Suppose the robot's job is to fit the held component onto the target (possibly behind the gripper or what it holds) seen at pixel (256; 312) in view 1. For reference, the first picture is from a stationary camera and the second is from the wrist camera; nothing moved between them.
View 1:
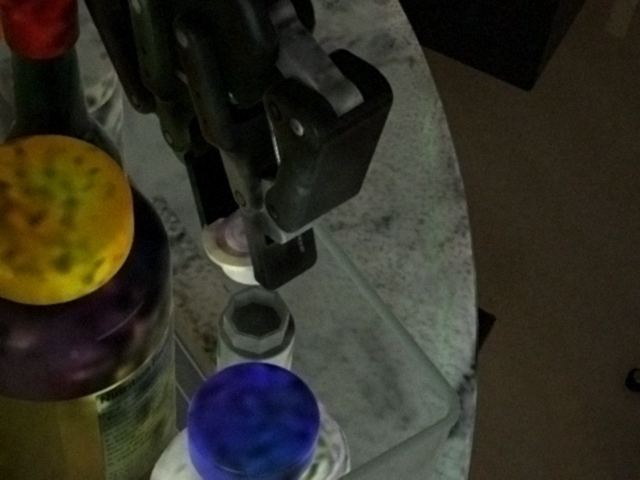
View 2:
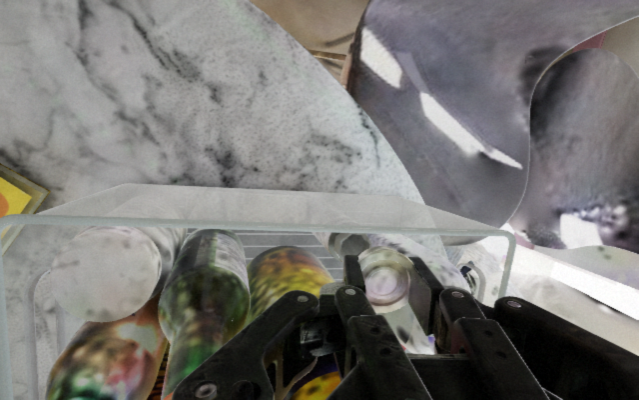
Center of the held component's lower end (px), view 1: [261, 253]
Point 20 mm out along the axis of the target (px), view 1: [259, 281]
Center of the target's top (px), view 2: [355, 248]
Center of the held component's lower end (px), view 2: [379, 269]
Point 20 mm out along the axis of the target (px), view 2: [368, 260]
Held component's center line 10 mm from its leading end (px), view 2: [382, 280]
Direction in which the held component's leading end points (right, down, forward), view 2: [0.00, -0.32, 0.95]
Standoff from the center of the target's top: 35.6 mm
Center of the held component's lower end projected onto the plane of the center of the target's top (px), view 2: [354, 247]
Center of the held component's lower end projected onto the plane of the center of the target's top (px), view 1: [257, 309]
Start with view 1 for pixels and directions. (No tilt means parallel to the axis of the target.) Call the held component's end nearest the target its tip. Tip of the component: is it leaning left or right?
Right.
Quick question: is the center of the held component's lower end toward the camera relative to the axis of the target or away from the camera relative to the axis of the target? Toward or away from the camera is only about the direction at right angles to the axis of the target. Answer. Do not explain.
Away
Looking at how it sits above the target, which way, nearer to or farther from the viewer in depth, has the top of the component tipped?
Away from the viewer
